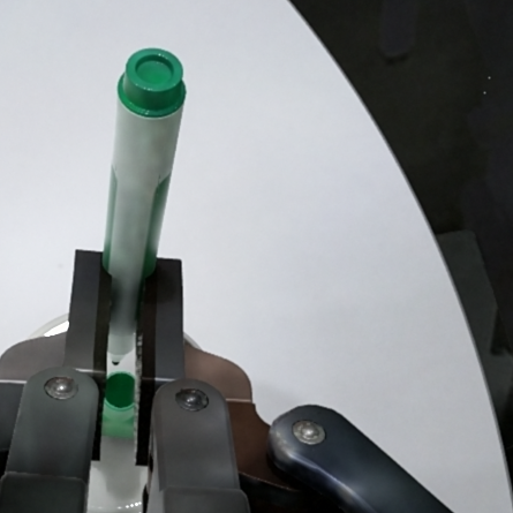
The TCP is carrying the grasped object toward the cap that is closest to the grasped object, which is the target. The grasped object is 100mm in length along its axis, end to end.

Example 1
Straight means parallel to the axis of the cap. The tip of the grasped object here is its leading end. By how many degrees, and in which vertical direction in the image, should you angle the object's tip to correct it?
12.0° up

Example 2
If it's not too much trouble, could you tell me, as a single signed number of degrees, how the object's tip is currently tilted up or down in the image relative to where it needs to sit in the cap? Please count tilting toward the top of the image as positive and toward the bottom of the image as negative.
-12.0°

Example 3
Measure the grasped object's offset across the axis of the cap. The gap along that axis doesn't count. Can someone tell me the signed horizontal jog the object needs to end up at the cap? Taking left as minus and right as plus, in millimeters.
+2.4 mm

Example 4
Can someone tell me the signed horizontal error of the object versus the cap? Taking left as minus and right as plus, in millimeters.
-2.4 mm

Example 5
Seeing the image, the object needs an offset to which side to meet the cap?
The right
